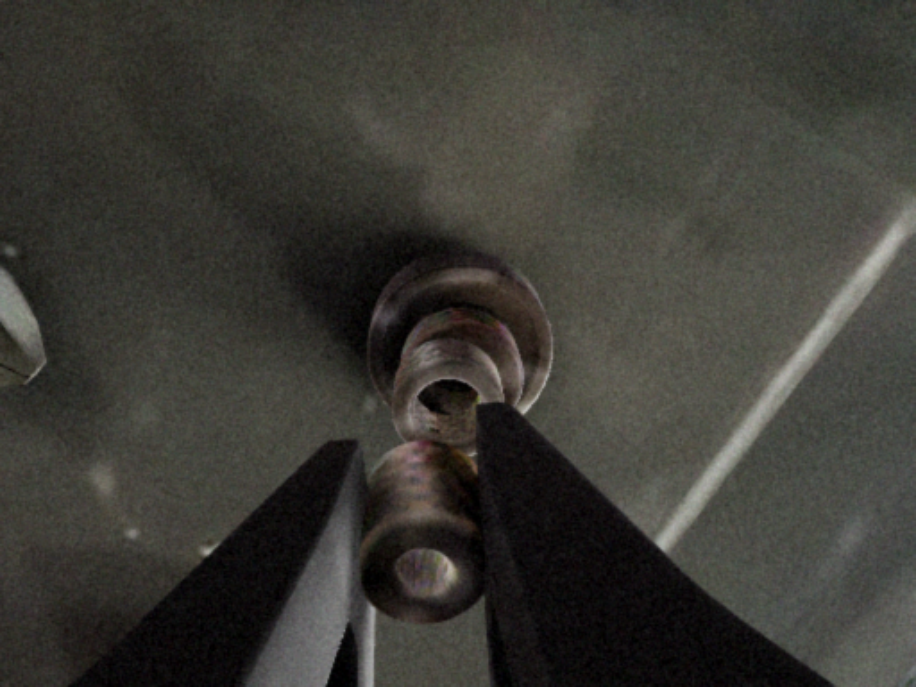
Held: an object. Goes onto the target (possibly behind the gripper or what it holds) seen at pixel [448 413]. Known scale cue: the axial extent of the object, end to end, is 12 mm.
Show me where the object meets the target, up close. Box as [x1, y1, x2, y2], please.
[60, 120, 600, 660]
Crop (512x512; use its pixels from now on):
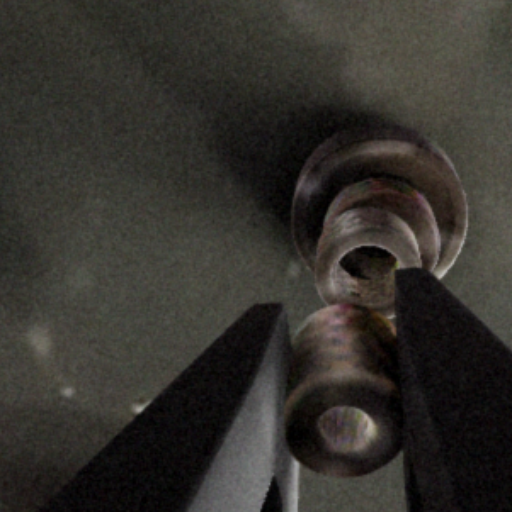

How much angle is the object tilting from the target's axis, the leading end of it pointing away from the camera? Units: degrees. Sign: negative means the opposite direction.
-1

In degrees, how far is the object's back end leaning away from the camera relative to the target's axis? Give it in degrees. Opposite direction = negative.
+1

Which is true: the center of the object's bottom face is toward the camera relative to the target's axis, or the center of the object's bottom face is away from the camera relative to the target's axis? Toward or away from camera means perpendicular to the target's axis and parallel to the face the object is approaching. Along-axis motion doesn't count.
toward

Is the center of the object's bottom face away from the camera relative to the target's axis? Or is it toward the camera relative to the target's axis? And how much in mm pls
7.7 mm toward
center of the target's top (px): (368, 277)
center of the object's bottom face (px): (346, 348)
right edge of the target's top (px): (423, 276)
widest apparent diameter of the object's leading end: 112 px
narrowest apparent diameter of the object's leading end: 94 px
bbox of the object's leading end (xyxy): [290, 299, 402, 394]
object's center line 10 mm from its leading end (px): (346, 413)
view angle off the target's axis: 28 degrees
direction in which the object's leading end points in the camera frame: [-0.03, -0.39, 0.92]
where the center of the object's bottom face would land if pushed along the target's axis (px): (348, 230)
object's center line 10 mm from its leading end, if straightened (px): (346, 412)
